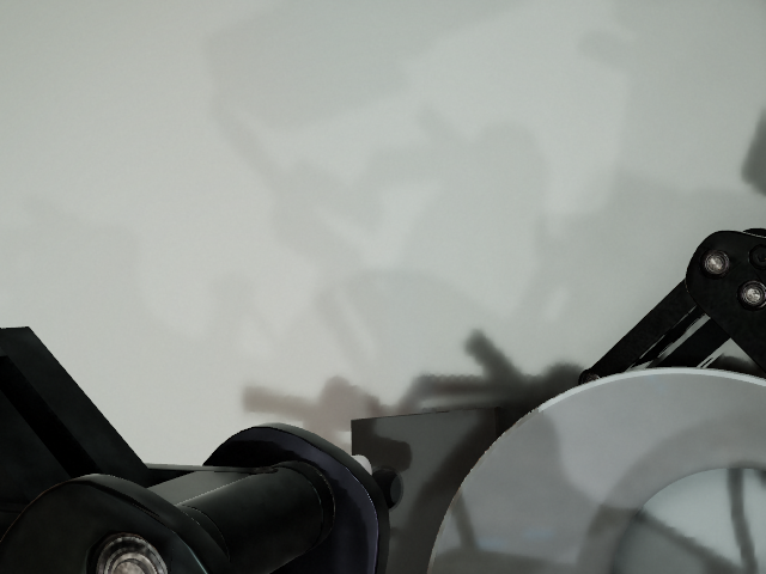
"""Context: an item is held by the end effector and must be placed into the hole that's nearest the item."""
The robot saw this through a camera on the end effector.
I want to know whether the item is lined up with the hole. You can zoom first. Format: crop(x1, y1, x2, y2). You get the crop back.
crop(330, 394, 510, 574)
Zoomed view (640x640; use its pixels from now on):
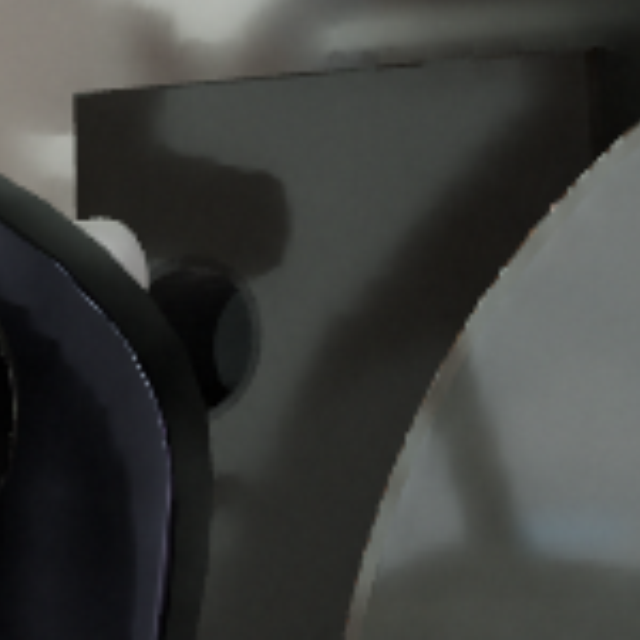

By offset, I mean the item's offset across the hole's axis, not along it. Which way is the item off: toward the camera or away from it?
Toward the camera, 8.9 mm.

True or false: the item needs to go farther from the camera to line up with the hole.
True

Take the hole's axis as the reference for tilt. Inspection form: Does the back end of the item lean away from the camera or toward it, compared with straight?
The back end leans 8° away from the camera.

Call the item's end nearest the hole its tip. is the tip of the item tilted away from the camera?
no

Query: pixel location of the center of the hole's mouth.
(189, 341)

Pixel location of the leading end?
(101, 280)

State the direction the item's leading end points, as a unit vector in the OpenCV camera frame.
[0.59, 0.09, 0.80]

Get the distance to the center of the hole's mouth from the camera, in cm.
22.8 cm

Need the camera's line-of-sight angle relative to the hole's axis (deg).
28

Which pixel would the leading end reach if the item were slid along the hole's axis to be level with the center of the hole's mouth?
(303, 298)
